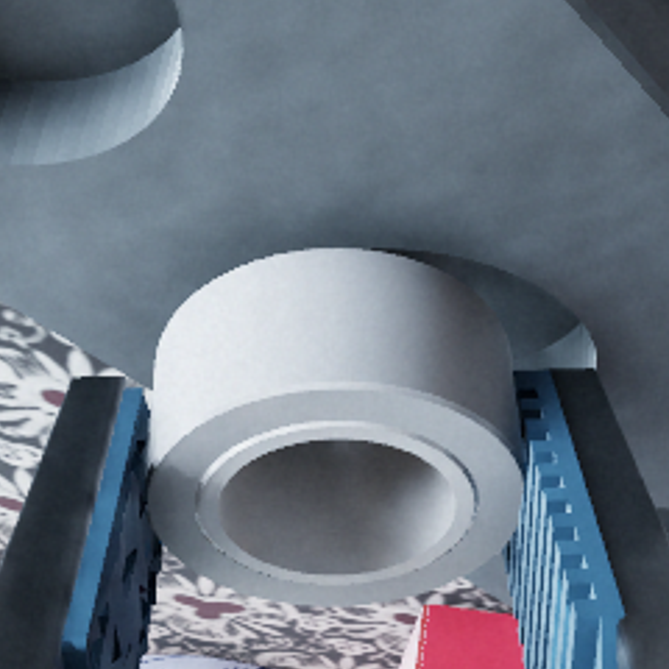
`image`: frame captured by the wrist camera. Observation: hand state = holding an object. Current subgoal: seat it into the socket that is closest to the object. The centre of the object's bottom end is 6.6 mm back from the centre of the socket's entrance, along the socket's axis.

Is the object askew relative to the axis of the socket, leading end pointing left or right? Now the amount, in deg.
7.3° left
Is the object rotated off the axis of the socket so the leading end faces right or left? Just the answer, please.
Left
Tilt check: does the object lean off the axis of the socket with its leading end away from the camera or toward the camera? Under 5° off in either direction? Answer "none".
Away
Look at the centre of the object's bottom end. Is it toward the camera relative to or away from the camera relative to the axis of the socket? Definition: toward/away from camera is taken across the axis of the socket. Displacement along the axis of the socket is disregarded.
Toward
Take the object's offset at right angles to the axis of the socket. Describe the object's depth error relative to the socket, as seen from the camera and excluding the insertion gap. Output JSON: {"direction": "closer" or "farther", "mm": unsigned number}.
{"direction": "closer", "mm": 5.7}
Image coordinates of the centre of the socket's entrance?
(408, 357)
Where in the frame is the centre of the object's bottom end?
(334, 372)
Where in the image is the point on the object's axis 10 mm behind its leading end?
(335, 443)
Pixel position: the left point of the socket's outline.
(226, 334)
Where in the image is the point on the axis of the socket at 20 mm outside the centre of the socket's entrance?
(391, 511)
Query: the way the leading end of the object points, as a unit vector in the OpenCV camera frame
[-0.02, -0.74, 0.67]
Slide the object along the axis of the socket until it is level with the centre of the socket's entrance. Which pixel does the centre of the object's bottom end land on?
(341, 322)
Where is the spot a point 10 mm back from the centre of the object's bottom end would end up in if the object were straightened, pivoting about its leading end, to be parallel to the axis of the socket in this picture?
(322, 451)
